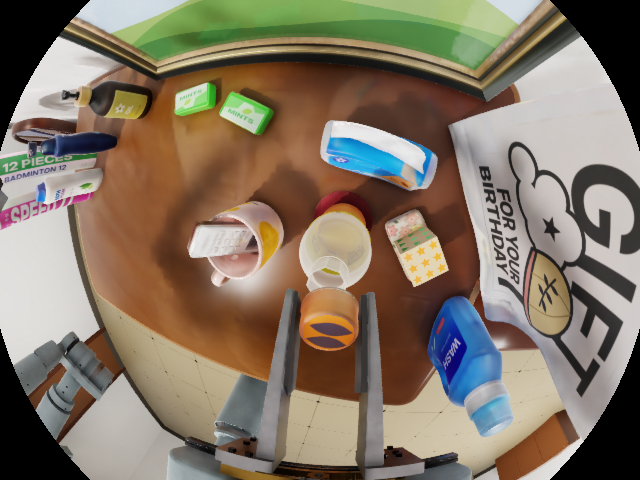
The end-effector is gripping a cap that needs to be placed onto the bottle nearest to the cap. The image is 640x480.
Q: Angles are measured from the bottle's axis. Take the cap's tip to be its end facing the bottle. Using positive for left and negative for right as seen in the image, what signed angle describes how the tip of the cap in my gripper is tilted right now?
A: 6°

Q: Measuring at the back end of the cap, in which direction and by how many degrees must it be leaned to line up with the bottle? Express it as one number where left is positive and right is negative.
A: +6°

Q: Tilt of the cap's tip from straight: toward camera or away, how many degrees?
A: Toward, 5°

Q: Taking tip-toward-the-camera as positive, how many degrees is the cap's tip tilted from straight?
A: 5 degrees

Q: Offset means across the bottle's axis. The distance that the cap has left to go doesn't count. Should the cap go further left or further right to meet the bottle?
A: left

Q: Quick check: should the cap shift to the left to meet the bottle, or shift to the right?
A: It should shift to the left.
